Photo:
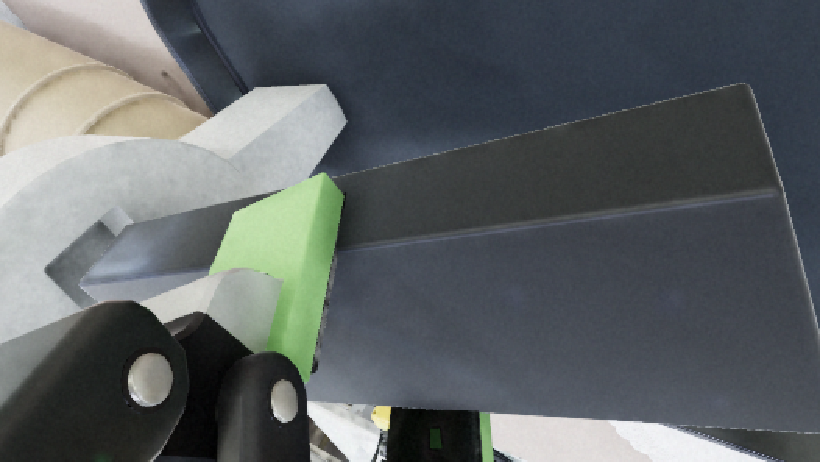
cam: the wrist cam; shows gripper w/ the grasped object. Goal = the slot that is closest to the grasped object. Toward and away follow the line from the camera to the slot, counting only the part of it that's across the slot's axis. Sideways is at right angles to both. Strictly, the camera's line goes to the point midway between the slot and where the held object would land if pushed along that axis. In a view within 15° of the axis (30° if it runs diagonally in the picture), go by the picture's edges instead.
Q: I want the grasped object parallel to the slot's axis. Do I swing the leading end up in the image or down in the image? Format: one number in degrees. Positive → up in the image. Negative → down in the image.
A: 15
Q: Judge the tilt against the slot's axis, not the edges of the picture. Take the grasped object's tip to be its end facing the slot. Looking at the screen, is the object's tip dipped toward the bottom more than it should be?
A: Yes
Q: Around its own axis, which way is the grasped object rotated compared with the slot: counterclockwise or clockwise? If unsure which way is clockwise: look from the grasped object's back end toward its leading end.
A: counterclockwise
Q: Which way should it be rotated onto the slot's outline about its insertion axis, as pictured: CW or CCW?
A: CW
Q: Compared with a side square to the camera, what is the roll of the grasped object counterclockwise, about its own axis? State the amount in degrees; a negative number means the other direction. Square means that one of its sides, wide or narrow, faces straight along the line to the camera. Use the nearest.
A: -36
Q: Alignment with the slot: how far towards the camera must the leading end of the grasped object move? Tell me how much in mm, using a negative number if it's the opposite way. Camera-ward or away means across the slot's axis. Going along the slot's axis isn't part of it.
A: 3
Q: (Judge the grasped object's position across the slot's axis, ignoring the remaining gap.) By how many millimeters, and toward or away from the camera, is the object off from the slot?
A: 3 mm away from the camera.
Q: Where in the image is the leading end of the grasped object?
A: (176,313)
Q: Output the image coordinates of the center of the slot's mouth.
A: (148,305)
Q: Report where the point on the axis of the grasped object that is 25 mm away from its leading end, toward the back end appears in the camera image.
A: (231,309)
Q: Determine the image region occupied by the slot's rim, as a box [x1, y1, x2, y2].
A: [38, 203, 232, 397]
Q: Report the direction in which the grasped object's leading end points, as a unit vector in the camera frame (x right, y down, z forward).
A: [-0.82, 0.23, 0.53]
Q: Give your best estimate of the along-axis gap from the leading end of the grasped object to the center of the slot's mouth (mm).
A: 11
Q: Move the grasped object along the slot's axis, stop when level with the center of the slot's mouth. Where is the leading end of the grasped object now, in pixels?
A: (157,305)
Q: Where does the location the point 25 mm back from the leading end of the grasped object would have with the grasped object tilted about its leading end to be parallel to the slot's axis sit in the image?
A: (224,335)
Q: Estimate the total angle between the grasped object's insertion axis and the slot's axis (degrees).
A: 15
